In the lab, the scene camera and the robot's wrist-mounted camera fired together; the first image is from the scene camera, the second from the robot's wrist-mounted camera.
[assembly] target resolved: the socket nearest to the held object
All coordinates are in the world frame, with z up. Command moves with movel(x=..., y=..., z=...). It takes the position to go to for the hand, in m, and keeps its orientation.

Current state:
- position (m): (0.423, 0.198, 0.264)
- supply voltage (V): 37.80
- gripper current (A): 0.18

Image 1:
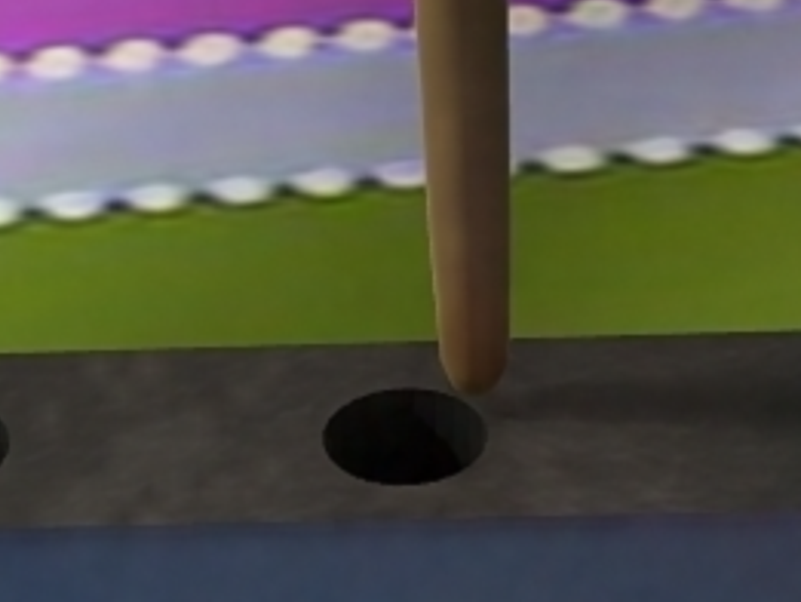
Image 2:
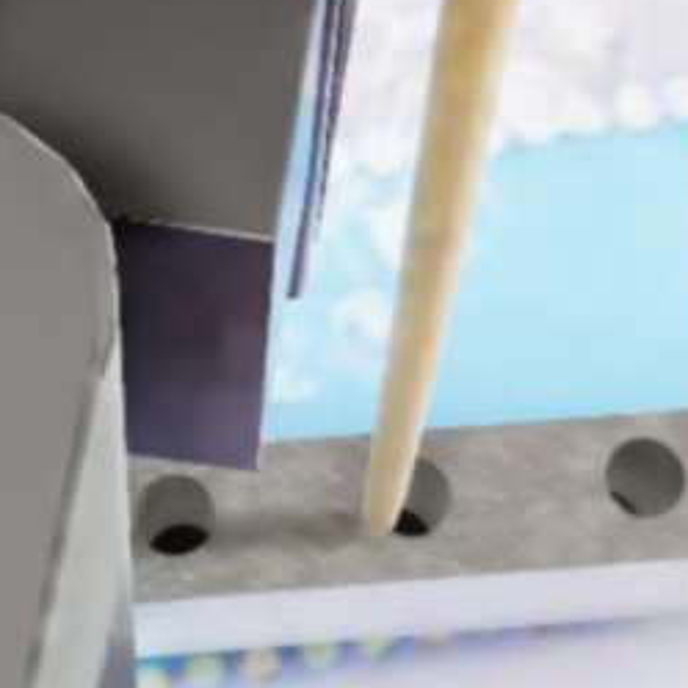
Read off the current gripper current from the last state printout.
0.18 A
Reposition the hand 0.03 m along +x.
movel(x=0.453, y=0.198, z=0.264)
